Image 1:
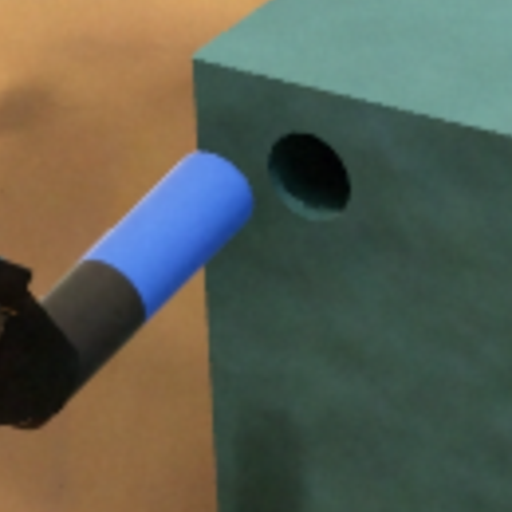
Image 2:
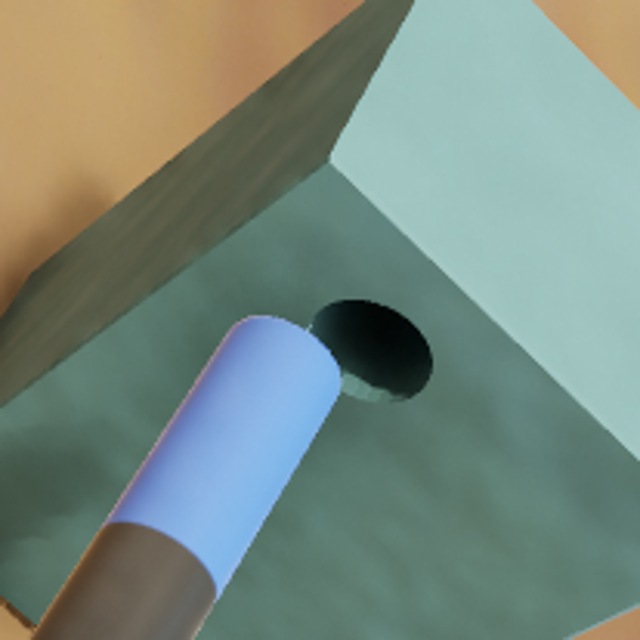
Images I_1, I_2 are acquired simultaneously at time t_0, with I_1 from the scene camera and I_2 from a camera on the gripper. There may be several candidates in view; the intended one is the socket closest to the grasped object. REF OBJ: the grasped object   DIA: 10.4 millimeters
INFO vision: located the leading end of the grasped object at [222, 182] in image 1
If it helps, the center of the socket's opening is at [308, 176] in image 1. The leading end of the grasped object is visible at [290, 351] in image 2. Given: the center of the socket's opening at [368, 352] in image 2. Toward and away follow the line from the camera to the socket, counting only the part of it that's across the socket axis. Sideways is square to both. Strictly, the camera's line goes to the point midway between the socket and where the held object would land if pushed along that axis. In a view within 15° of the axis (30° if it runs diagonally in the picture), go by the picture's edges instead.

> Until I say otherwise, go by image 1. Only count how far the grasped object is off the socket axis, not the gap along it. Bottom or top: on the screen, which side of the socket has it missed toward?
top
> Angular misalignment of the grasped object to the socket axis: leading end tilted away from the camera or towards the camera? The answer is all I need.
towards
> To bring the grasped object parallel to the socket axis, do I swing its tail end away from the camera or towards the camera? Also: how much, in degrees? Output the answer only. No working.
6° towards
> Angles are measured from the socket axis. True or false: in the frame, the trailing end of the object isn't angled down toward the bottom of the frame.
False
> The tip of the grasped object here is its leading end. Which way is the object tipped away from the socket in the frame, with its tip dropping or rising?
rising
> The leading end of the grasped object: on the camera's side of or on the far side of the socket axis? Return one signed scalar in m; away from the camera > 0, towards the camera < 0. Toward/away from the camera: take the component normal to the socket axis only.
0.004
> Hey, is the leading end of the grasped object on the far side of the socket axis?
yes
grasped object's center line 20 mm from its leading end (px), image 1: [128, 276]
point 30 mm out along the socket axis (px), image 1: [165, 282]
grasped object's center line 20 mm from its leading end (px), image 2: [181, 527]
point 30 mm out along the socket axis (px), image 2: [251, 595]
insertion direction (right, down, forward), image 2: [0.35, -0.63, 0.69]
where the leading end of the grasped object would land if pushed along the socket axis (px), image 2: [321, 293]
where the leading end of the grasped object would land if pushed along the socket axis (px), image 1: [259, 155]
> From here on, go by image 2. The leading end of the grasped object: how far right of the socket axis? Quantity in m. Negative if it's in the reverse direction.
-0.006
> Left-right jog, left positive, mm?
-6 mm
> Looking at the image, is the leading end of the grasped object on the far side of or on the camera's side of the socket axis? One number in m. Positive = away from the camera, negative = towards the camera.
-0.004
